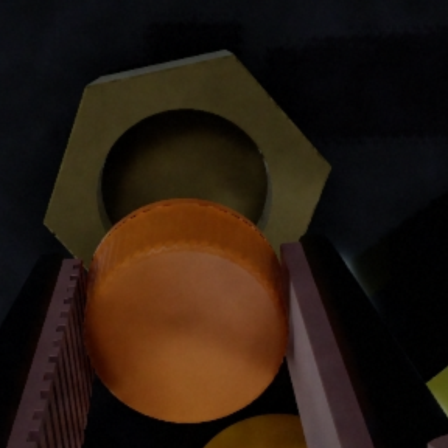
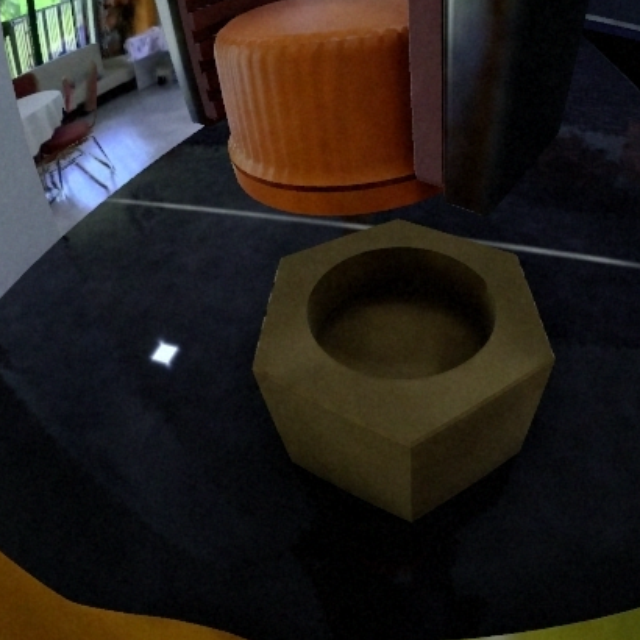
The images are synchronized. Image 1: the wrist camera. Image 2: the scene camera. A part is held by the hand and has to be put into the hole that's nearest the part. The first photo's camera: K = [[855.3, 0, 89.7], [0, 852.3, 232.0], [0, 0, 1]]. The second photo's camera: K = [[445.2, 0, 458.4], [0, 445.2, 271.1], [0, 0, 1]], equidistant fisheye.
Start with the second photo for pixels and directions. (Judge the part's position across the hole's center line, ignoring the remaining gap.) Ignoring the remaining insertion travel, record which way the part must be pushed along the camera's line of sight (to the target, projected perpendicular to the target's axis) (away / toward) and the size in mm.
Away, 6.8 mm
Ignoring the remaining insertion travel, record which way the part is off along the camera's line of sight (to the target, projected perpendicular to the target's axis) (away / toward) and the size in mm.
Toward, 6.8 mm
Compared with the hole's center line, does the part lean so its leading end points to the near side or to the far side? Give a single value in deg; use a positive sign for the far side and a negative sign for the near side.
+4.9
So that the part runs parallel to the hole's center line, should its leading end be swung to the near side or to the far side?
near side
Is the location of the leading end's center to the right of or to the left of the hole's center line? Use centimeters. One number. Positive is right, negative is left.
-0.60
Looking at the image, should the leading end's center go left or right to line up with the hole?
right
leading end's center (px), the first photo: [184, 290]
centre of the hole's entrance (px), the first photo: [183, 196]
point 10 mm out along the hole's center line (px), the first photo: [183, 206]
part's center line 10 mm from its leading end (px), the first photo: [184, 316]
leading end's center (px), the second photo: [359, 139]
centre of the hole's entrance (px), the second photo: [401, 302]
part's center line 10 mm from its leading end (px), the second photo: [352, 65]
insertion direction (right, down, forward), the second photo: [-0.08, 0.78, 0.62]
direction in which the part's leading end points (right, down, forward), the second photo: [-0.03, 0.72, 0.70]
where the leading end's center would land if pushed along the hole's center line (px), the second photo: [369, 330]
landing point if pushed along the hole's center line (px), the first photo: [184, 239]
